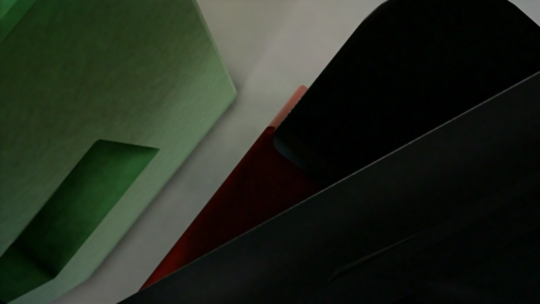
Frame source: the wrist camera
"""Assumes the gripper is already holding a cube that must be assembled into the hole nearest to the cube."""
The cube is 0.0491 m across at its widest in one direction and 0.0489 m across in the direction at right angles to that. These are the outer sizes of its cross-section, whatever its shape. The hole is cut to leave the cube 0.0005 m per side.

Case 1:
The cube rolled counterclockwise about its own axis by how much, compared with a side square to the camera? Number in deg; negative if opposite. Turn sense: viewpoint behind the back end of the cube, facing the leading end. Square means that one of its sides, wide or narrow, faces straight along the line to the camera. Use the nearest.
+26
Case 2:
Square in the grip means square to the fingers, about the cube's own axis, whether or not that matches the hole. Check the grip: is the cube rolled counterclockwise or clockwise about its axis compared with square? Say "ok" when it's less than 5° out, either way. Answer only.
Counterclockwise
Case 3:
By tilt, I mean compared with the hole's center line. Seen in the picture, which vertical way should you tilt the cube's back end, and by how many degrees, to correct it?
Down, 2°
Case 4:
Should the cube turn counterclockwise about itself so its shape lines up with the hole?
No
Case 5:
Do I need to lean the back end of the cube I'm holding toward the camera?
Yes.
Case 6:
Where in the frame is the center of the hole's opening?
(71, 223)
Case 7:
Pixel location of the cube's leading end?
(228, 176)
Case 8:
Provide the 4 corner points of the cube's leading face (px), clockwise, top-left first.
(301, 82), (205, 204), (131, 299), (268, 124)
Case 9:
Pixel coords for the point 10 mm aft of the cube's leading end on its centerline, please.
(260, 201)
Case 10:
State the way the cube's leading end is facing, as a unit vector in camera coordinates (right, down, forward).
[-0.79, -0.62, -0.04]
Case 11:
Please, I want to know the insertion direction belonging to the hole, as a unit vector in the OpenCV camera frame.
[-0.78, -0.63, 0.02]
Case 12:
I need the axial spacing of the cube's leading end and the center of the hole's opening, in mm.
22.5 mm
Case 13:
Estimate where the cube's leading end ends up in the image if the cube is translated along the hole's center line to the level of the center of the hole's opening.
(156, 118)
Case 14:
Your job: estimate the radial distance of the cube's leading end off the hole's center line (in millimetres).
33.3 mm
